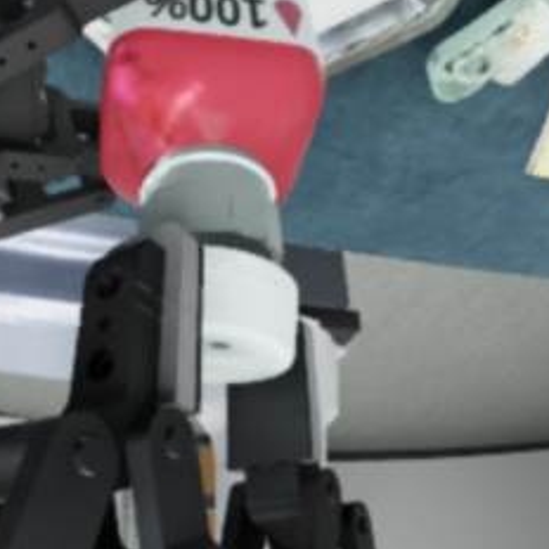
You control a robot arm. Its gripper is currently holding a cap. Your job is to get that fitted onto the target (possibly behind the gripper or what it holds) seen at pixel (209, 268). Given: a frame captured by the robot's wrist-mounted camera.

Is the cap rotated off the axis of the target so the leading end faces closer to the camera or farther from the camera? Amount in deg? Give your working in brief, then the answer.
Leading end at (210, 286)
10 mm back along its center line: (205, 326)
If it were straight, that would be at (210, 325)
The difference has a component of 1.4 px farther from the camera
At about 1.87 px/mm, that's 1.4 / 1.87 = 0.7 mm
Its back end leans asin(0.7 / 10) = 4° that way, so its leading end points closer to the camera
Final answer: 4° closer
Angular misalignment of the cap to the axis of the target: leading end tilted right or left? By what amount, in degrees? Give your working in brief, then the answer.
Leading end at (210, 286)
10 mm back along its center line: (205, 326)
If it were straight, that would be at (210, 325)
The difference has a component of 4.9 px left
At about 4.45 px/mm, that's 4.9 / 4.45 = 1.1 mm
Its back end leans asin(1.1 / 10) = 6° that way, so its leading end points right
Final answer: 6° right
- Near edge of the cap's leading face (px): (209, 244)
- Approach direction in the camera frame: [0.00, -0.81, 0.58]
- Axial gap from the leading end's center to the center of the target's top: 5.2 mm
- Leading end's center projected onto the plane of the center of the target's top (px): (209, 267)
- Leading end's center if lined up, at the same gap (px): (209, 287)
